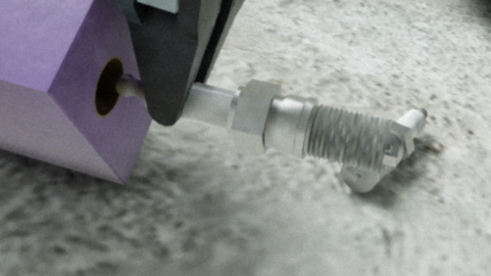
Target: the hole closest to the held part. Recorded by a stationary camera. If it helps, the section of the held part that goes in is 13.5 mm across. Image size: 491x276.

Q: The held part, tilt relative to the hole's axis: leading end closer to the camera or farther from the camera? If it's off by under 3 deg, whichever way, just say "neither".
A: farther
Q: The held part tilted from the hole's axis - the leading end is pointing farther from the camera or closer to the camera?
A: farther
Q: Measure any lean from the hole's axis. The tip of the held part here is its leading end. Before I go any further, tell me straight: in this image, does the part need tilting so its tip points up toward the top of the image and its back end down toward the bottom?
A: Yes
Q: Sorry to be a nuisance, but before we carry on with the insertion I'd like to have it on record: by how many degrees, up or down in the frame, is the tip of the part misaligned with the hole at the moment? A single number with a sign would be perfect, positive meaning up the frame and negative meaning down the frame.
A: -2°
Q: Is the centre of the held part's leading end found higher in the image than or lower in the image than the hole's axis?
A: higher
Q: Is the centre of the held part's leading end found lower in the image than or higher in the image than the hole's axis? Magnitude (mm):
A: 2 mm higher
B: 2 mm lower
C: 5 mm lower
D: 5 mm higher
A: A
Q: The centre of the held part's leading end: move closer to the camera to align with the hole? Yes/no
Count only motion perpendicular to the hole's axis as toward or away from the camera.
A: yes
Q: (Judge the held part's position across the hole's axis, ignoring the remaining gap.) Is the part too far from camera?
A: Yes
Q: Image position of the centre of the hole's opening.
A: [109, 87]
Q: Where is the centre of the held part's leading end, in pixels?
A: [121, 84]
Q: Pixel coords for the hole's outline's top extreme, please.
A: [117, 58]
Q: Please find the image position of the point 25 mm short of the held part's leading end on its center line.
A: [204, 103]
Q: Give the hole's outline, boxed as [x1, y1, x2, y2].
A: [95, 58, 123, 115]
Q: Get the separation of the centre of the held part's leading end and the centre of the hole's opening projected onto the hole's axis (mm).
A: 1
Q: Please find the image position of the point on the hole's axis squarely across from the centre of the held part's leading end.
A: [114, 88]
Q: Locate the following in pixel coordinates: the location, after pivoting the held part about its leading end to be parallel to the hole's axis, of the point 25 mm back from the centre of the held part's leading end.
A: [206, 107]
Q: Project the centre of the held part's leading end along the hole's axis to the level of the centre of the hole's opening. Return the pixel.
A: [116, 82]
